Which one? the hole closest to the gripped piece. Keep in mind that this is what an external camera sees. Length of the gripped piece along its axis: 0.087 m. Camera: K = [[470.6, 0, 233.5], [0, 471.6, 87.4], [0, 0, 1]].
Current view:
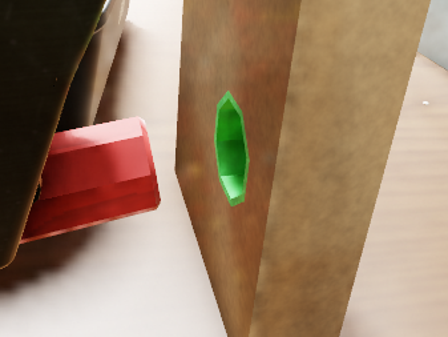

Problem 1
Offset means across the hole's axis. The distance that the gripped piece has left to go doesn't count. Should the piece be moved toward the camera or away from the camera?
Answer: away from the camera
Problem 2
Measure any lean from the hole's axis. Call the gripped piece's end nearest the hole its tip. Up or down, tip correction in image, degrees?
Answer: Down 8°
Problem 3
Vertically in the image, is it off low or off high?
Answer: Low
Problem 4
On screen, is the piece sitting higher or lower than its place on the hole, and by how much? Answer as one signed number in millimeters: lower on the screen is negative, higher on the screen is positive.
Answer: -1.1 mm
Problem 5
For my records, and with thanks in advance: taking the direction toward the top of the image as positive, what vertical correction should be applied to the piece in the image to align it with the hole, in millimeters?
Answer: +1.1 mm
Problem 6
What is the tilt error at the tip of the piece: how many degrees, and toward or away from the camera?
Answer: 6° toward the camera
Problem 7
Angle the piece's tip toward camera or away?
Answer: away
